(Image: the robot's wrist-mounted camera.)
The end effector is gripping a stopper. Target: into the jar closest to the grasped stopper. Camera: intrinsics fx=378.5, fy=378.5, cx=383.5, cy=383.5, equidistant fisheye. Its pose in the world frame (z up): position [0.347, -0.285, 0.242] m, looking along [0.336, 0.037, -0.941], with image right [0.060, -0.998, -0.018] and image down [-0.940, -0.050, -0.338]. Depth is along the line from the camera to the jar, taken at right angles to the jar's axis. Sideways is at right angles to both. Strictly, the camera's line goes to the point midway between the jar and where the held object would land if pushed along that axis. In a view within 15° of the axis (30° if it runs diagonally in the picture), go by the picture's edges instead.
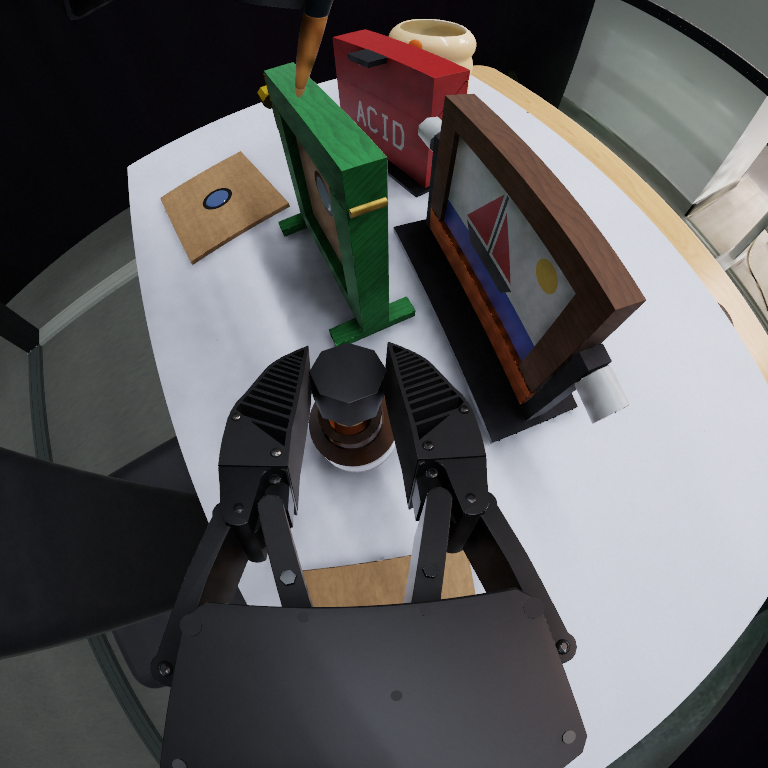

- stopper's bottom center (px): [349, 409]
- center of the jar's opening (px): [349, 412]
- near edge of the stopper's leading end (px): [356, 426]
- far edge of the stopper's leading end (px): [341, 393]
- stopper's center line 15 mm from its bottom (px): [348, 390]
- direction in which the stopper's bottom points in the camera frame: [-0.06, 0.60, 0.80]
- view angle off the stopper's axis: 33°
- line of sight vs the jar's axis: 17°
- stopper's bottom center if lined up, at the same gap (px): [344, 401]
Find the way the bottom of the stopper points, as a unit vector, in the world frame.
[-0.30, 0.06, -0.95]
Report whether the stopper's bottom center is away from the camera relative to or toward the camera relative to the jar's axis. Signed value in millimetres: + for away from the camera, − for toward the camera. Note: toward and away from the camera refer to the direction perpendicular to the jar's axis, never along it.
-4
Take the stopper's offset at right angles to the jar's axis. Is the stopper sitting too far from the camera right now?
No
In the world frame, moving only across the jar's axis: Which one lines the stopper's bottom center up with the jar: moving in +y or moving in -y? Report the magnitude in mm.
+y, 2 mm
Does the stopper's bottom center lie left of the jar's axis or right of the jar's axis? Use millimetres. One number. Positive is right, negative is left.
+1
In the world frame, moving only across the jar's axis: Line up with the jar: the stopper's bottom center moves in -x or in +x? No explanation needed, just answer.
+x
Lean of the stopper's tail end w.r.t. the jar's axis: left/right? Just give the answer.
right
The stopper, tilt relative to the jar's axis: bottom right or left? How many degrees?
left, 10°
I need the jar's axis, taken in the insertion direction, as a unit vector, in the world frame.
[0.00, 0.00, -1.00]
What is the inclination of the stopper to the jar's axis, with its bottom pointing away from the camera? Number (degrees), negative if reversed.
-14
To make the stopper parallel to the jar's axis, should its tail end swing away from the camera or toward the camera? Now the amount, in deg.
toward, 14°
